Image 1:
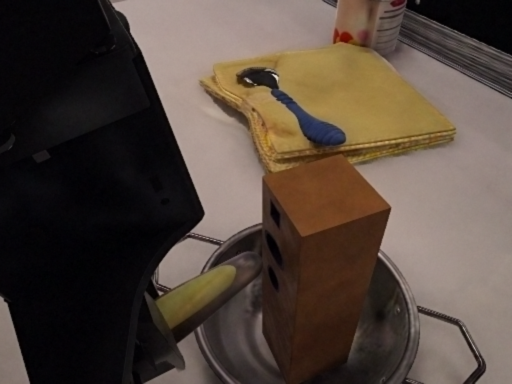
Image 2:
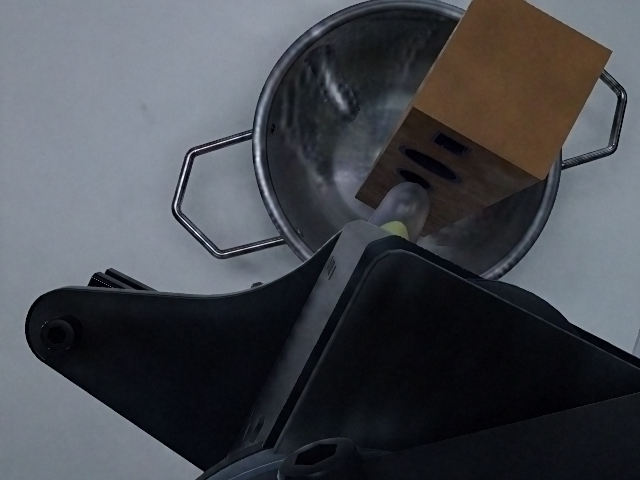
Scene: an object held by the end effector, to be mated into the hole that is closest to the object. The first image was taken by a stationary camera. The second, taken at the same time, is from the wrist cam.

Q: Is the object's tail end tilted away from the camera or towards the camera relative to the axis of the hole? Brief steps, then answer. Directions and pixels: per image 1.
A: If it were straight, the object would be seen about 76° from end-on
It's seen about 93° from end-on
Its tail end leans 93 - 76 = 17° away from the camera, so its leading end points towards the camera
=> away
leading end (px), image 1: [261, 257]
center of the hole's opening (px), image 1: [274, 249]
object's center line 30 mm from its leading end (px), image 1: [188, 303]
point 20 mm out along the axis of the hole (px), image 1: [220, 267]
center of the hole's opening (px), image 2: [430, 164]
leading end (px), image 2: [419, 184]
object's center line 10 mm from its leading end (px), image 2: [397, 220]
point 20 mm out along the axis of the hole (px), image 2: [389, 238]
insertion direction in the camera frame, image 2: [0.50, -0.86, 0.12]
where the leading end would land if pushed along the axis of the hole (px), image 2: [428, 166]
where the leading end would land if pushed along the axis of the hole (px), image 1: [274, 253]
